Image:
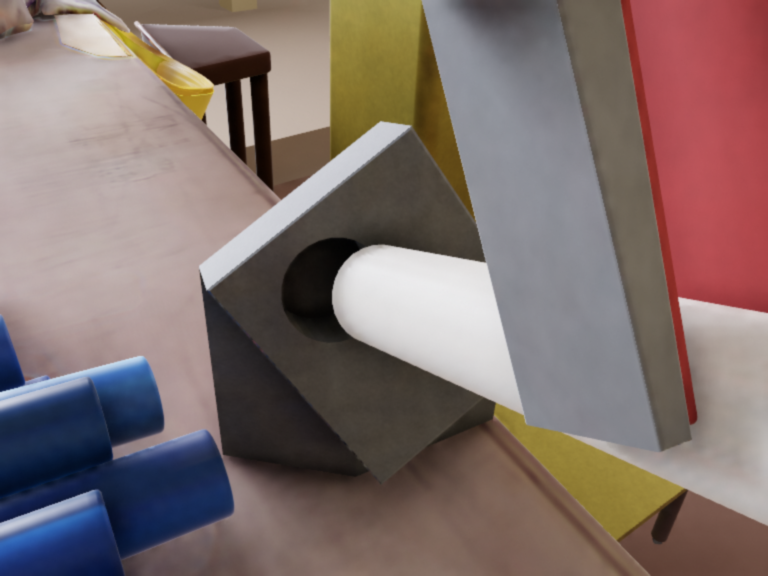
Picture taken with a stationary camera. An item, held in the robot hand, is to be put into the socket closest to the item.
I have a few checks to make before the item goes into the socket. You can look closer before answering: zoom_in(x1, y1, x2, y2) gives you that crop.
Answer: zoom_in(260, 140, 570, 450)
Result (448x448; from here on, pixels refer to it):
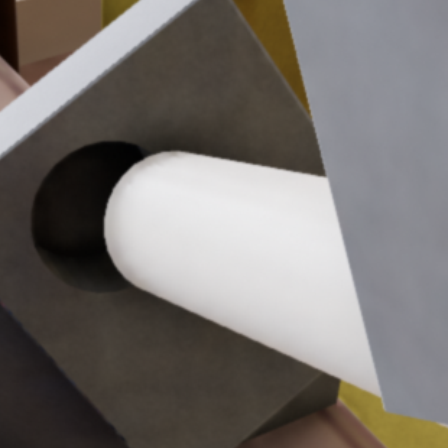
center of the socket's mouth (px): (108, 218)
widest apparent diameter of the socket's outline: 158 px
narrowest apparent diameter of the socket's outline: 146 px
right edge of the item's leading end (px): (228, 214)
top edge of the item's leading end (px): (163, 150)
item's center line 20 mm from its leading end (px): (229, 241)
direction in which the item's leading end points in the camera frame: [-0.47, -0.14, 0.87]
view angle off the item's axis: 29°
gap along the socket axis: 5.5 mm
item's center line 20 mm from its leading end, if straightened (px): (207, 257)
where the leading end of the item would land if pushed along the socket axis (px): (157, 213)
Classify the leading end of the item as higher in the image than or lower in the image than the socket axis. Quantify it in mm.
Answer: 0.2 mm higher
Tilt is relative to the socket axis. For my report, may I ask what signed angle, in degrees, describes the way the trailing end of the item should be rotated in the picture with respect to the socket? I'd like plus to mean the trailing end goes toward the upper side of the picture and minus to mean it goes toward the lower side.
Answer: -6°
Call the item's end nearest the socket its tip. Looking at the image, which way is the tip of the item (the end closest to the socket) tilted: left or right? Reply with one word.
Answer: left
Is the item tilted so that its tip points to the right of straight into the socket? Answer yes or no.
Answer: no
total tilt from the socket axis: 12°
